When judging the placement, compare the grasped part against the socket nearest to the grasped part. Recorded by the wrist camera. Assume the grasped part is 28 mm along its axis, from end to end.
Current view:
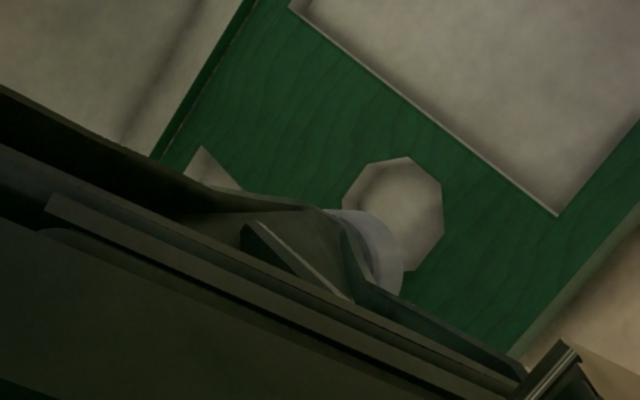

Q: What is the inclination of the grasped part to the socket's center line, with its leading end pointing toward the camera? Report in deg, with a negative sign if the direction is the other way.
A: -1.7
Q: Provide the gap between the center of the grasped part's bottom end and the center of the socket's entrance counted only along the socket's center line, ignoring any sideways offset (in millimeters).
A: 18
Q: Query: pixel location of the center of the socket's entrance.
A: (388, 215)
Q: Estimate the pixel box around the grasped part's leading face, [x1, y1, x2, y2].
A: [307, 210, 405, 324]
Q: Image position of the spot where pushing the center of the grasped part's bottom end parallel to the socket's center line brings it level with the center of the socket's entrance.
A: (392, 270)
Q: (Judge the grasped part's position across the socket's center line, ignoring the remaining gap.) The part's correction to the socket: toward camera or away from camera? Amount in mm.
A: Away from camera, 3 mm.
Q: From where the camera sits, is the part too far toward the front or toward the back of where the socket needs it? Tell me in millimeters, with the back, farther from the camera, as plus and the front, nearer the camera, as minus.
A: -3 mm
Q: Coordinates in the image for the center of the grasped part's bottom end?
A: (354, 267)
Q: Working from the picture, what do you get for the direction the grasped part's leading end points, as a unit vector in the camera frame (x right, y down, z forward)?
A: [0.55, 0.04, 0.83]
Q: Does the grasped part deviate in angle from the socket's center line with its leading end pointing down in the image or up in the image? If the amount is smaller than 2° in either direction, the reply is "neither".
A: up
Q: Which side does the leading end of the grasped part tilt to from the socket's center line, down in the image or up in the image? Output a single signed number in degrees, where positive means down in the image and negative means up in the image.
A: -4.7
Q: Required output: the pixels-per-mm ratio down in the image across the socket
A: 3.9
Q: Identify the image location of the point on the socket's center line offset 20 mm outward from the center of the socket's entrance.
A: (346, 206)
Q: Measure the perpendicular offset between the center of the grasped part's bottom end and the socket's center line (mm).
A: 14
